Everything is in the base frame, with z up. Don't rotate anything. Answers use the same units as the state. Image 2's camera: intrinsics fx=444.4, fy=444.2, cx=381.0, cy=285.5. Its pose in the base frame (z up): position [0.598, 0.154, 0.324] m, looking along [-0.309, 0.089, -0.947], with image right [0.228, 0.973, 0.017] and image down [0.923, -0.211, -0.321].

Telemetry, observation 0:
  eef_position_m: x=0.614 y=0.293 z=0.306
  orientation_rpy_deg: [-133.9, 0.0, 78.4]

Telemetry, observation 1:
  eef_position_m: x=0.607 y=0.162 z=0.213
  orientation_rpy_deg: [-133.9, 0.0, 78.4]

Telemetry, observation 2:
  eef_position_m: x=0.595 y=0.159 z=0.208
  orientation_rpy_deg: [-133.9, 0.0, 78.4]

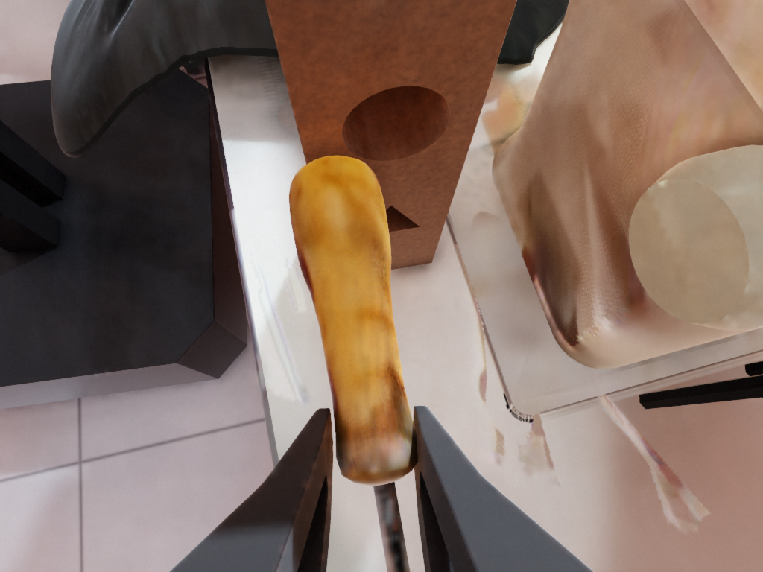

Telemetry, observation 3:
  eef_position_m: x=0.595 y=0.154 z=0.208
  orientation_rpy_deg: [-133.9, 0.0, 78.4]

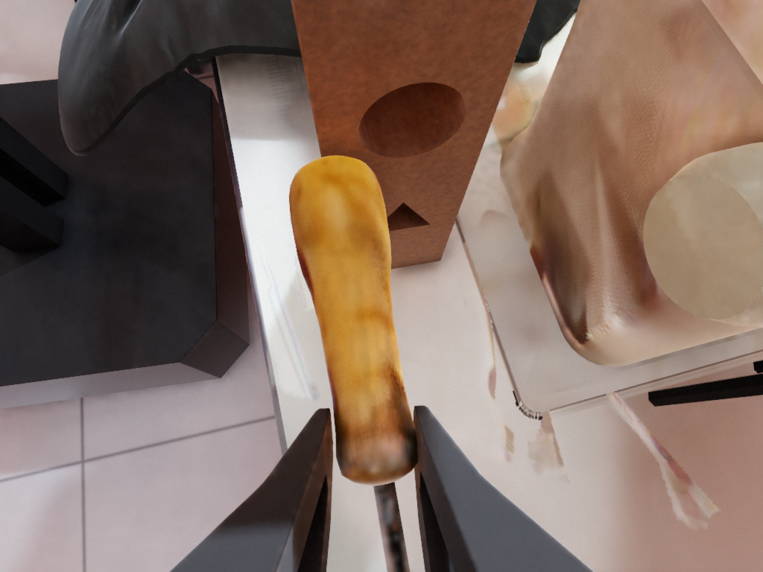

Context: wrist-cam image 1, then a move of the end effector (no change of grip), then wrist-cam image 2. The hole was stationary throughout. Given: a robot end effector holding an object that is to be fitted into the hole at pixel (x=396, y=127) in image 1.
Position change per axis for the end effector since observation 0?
x=-0.019 y=-0.139 z=-0.098

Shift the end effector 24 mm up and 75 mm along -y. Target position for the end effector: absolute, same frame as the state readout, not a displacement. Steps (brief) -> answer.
Now at x=0.595 y=0.154 z=0.208
Move by x=0.000 y=-0.075 z=0.024
x: 0.595 + 0.000 = 0.595
y: 0.154 - 0.075 = 0.079
z: 0.208 + 0.024 = 0.232
Final answer: x=0.595 y=0.079 z=0.232
